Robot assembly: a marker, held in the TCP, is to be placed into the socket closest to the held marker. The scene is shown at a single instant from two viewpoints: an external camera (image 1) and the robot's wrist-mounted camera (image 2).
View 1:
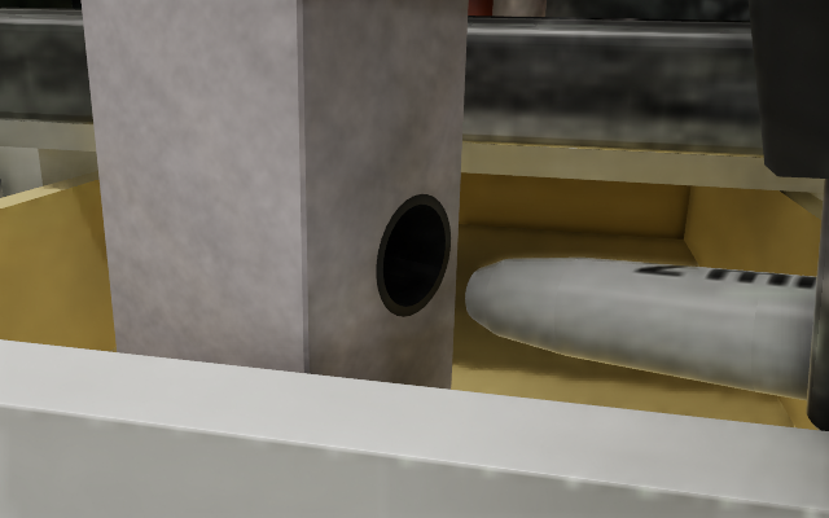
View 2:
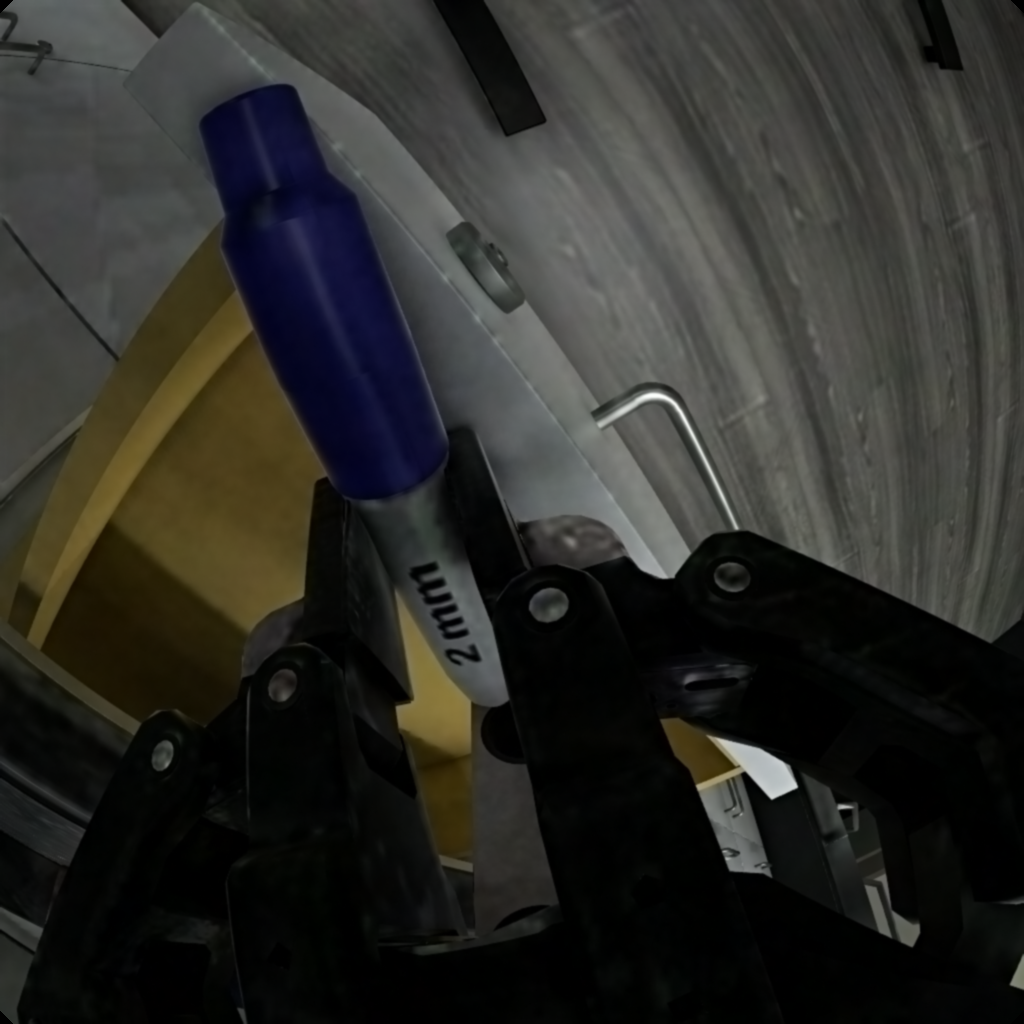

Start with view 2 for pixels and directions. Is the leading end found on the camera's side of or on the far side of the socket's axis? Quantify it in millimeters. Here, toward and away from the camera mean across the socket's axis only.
Far side, 8.3 mm

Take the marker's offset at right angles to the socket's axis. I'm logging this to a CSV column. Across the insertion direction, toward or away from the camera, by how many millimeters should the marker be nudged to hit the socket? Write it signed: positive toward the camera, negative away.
8.3

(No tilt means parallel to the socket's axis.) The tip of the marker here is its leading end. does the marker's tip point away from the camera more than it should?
yes

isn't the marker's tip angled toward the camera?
no

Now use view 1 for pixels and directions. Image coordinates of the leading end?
[477, 293]

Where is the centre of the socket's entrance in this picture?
[416, 255]

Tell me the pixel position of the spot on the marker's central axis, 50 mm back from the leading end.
[752, 329]

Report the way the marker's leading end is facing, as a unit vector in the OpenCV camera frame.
[-0.82, -0.09, 0.57]

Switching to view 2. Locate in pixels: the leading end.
[495, 691]

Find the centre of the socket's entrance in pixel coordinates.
[523, 727]

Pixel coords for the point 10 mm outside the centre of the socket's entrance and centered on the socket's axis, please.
[516, 711]

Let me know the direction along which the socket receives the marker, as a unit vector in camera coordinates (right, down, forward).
[0.20, 0.78, 0.59]

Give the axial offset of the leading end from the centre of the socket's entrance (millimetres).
11.1 mm

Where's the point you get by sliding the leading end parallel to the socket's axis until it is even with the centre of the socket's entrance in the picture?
[503, 710]

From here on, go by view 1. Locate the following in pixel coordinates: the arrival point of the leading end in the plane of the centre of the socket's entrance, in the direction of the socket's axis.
[430, 282]
